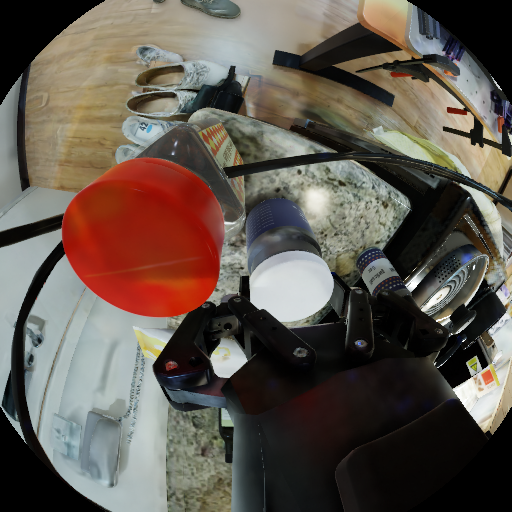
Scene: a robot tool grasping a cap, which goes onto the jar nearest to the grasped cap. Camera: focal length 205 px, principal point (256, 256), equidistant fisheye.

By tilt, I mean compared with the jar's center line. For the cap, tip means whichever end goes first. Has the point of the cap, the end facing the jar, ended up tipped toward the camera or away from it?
Away from it
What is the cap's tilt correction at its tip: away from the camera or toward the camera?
The tip needs 7° toward the camera.
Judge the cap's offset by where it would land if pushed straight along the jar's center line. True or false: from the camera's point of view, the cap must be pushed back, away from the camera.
False
